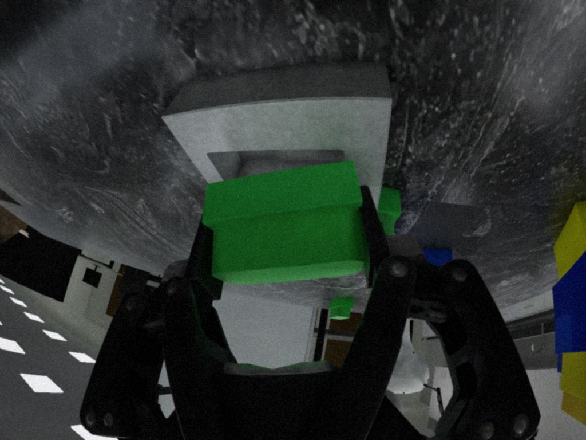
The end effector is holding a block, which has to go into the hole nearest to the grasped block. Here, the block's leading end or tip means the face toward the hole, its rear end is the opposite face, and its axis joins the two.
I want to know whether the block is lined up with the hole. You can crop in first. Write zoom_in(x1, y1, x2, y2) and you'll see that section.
zoom_in(160, 40, 490, 370)
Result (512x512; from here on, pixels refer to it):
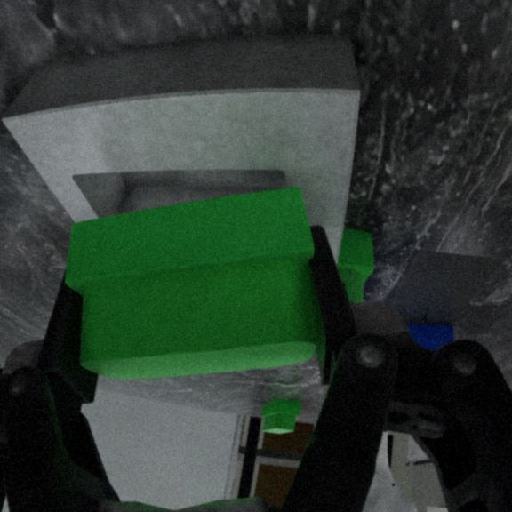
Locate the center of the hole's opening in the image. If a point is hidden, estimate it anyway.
(181, 206)
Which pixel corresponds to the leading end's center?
(192, 232)
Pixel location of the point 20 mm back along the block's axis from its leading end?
(195, 296)
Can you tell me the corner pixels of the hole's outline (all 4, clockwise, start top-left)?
(70, 175), (285, 170), (288, 240), (109, 234)
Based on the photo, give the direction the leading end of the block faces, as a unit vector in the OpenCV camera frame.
[-0.06, -0.91, 0.41]
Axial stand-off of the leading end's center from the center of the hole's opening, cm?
1.02 cm
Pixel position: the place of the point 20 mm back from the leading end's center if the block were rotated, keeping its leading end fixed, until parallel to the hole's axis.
(178, 294)
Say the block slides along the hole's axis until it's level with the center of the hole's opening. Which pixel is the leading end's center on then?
(198, 205)
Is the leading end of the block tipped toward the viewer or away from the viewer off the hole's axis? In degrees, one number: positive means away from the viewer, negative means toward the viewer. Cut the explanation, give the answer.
-1
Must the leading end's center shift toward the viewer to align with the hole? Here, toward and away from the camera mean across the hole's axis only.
No
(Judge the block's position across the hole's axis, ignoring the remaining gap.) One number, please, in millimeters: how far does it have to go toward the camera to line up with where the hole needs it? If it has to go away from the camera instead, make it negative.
-2.6 mm
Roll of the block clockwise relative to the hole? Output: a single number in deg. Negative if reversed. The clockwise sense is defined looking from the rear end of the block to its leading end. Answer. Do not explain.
+1
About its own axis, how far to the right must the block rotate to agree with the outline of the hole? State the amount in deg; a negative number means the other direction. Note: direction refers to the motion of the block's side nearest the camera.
-1
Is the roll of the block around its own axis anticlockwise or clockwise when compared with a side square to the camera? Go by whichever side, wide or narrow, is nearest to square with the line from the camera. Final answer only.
Anticlockwise
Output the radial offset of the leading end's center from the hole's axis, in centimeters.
0.56 cm
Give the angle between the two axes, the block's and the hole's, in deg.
14 degrees
